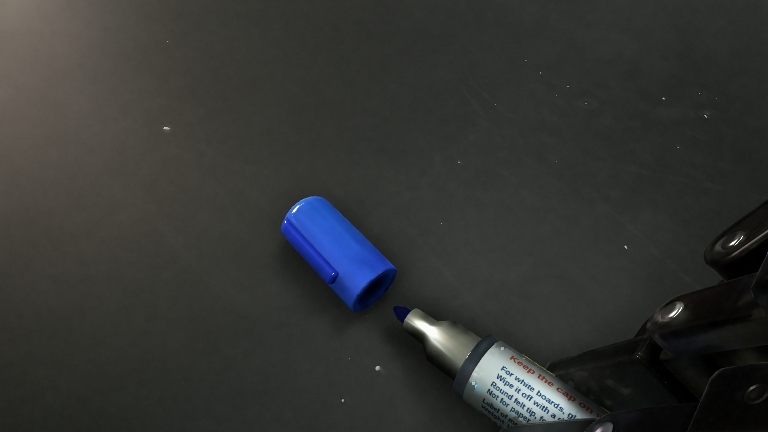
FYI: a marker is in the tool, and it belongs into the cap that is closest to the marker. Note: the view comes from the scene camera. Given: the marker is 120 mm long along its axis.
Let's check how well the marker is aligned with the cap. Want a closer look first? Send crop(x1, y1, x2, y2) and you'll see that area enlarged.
crop(300, 230, 470, 400)
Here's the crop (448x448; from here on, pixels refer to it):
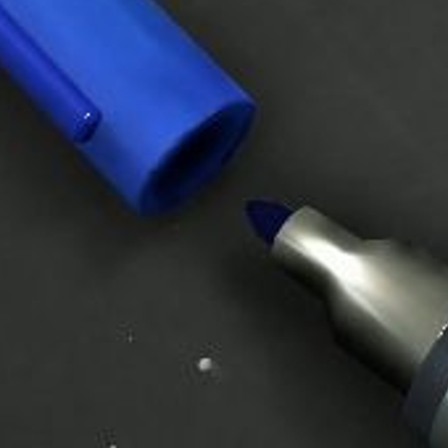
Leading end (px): (247, 204)
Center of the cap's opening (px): (198, 159)
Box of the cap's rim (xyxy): [152, 114, 242, 202]
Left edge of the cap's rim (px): (154, 201)
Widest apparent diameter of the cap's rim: 120 px
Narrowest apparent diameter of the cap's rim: 38 px
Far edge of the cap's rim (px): (210, 172)
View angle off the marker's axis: 66°
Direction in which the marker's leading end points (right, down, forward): [-0.74, -0.43, 0.52]
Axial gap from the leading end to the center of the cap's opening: 7.0 mm
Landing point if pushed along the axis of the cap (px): (205, 160)
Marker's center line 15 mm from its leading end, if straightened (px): (344, 304)
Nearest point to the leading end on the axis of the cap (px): (241, 203)
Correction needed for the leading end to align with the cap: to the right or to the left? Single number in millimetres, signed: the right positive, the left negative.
-0.4
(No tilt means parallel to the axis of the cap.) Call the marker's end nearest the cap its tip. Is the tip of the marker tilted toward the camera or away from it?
away
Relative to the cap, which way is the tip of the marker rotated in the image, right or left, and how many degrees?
Left, 10 degrees
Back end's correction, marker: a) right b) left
b
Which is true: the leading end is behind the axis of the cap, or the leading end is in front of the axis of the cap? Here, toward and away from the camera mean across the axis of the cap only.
Behind
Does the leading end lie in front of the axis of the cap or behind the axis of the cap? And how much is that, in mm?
2.2 mm behind
